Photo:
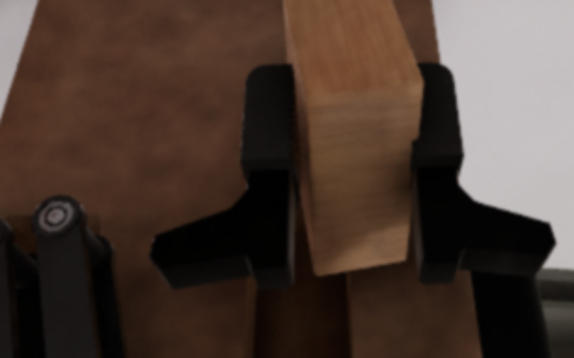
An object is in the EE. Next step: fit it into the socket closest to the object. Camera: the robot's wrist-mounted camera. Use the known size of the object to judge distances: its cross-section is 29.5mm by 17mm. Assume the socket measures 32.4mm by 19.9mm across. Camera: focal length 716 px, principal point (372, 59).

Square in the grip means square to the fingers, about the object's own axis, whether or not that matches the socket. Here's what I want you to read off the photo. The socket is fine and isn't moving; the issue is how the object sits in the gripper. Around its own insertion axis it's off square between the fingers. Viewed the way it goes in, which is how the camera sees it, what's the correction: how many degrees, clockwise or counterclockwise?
9 degrees clockwise
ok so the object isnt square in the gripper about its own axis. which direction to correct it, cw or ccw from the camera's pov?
cw
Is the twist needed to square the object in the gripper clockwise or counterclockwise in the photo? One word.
clockwise
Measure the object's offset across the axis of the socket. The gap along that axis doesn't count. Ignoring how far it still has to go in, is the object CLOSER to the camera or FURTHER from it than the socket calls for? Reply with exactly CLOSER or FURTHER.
FURTHER
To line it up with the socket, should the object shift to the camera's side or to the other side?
the camera's side
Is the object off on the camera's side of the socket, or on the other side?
the other side
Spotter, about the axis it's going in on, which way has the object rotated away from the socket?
Counterclockwise
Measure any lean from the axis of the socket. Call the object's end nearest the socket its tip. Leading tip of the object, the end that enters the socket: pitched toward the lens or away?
Toward the lens
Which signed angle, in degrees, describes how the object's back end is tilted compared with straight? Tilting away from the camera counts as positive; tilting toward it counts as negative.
+11°
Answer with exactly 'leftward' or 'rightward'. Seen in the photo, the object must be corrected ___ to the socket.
leftward
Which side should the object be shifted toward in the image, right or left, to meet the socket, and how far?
Left, 10 mm
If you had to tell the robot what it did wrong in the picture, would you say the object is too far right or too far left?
I'd say it's too far right.
